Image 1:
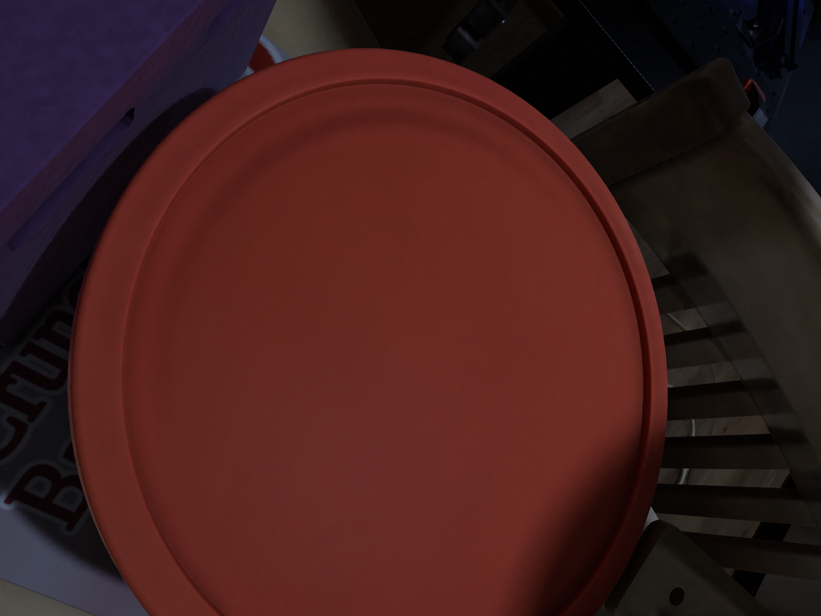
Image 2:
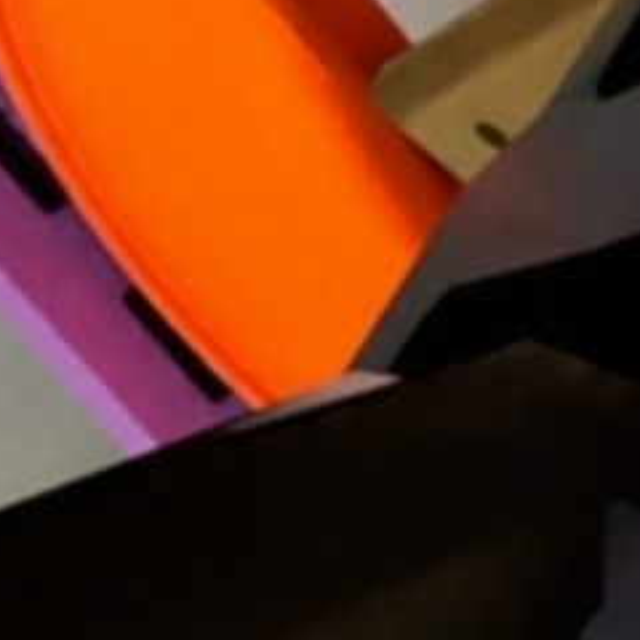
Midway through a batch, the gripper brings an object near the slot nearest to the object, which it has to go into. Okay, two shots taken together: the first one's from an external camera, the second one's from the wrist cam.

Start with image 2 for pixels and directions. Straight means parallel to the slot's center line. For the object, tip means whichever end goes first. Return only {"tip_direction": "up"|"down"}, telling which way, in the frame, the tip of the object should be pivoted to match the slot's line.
{"tip_direction": "down"}
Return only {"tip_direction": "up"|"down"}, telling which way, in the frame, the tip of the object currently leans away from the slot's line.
{"tip_direction": "up"}
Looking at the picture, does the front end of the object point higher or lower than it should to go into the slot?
higher
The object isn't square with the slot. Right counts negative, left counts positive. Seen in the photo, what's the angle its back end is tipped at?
-2°
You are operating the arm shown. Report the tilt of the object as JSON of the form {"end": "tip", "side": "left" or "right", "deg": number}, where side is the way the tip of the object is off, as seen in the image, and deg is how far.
{"end": "tip", "side": "left", "deg": 2}
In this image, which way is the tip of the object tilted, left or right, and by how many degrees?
Left, 2 degrees
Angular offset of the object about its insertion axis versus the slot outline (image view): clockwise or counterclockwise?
counterclockwise
